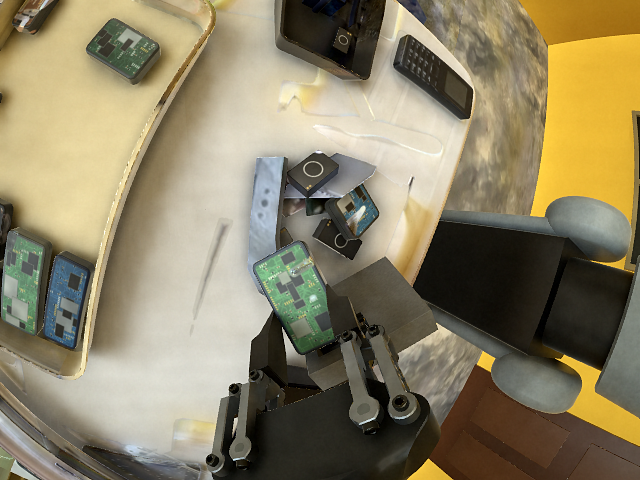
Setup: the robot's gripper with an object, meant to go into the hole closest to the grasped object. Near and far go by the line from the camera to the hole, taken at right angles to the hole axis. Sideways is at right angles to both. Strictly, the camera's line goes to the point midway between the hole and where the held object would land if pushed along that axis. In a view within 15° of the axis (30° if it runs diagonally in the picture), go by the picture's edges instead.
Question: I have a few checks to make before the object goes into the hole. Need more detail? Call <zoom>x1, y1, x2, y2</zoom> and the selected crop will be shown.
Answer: <zoom>230, 210, 410, 390</zoom>
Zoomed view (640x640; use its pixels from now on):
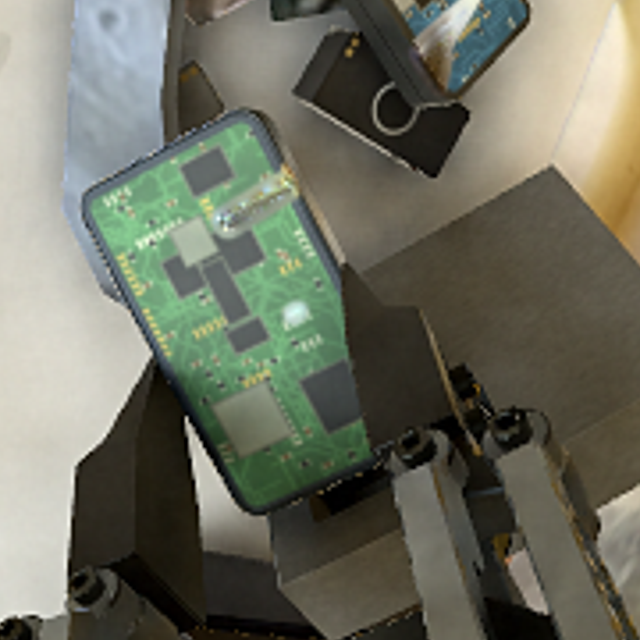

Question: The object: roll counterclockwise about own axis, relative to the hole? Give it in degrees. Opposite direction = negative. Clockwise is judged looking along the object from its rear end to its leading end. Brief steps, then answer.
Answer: Across its leading end, its midline runs from (259, 510) to (424, 434)
Matched to the hole, that would run from (258, 511) to (424, 433)
So it's rolled about 2° clockwise
So: -2

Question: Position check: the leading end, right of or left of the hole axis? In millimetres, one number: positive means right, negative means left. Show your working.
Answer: Leading end at (340, 473), hole at (398, 451)
Gap along the axis ≈ 4.0 mm
Pushed straight in, it lands at (350, 485)
Its miss has a component of 59.3 px left
Scale that way ≈ 5.05 px/mm
Offset = 59.3 / 5.05 = 11.7 mm
So: -11.7

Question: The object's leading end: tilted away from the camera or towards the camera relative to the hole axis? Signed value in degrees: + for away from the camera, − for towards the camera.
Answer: -26

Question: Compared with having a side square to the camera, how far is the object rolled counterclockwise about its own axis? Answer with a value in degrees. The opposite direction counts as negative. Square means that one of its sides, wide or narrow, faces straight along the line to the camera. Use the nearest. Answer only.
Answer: -13

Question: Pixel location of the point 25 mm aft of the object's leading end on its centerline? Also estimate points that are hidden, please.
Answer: (280, 364)

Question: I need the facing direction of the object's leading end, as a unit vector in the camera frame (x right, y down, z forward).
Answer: [0.46, 0.88, -0.06]

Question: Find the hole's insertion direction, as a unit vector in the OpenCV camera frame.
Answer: [0.47, 0.79, 0.39]
